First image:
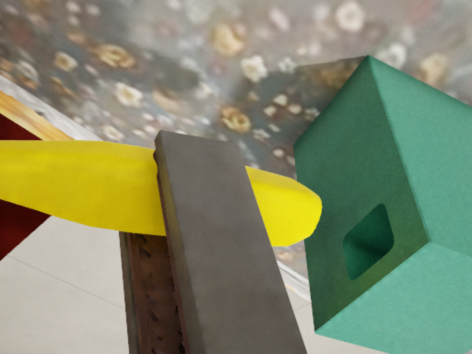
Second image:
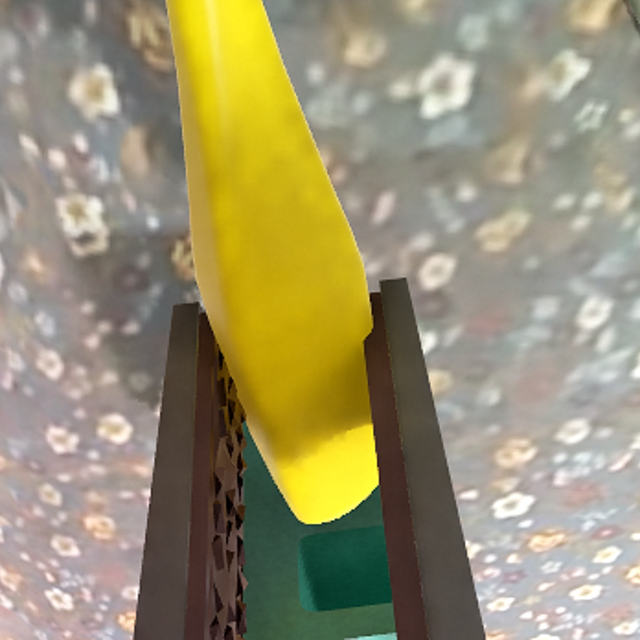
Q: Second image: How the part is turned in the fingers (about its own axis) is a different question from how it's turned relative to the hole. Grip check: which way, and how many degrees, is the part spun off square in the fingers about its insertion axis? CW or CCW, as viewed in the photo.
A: CCW 27°

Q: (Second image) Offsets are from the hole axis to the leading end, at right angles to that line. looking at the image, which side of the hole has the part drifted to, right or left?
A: left

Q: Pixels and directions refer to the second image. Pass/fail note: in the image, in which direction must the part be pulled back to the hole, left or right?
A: Right

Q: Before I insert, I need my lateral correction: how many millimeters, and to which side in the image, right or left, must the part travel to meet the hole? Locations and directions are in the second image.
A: 1 mm, right

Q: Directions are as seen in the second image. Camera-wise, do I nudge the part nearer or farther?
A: nearer

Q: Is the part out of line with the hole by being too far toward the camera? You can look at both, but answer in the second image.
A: No

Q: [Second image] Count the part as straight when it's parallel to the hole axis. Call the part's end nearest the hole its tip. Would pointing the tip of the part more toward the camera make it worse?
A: No

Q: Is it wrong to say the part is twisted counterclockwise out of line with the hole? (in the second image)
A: No

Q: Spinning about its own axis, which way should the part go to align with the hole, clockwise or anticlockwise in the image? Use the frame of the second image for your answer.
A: It should go clockwise.
